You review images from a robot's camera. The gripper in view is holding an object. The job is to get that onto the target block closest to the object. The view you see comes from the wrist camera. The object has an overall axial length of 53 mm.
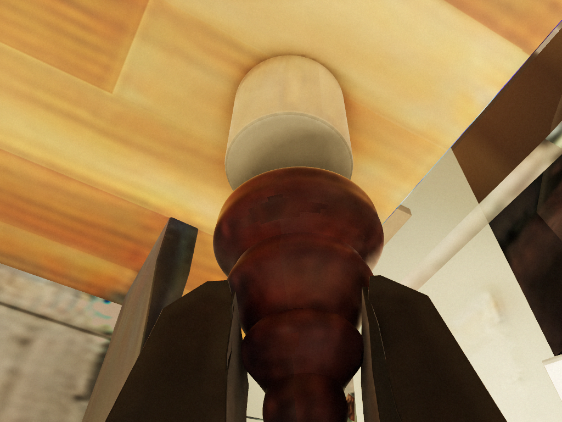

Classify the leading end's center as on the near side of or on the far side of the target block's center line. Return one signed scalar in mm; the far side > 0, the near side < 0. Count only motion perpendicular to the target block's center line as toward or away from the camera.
3.2
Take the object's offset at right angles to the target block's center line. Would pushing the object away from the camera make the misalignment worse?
Yes
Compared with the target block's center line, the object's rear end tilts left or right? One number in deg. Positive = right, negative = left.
1
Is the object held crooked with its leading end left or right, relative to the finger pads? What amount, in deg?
0°
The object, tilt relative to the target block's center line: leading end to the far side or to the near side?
Near side
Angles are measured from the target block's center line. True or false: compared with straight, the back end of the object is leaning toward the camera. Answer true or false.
false
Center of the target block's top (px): (288, 170)
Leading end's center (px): (297, 216)
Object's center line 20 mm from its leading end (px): (300, 296)
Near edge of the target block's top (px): (288, 112)
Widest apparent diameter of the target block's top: 129 px
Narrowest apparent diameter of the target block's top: 106 px
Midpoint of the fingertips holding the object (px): (300, 319)
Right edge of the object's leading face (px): (369, 215)
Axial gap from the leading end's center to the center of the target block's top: 12.3 mm
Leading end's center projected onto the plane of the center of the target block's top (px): (296, 182)
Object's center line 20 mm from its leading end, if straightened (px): (298, 287)
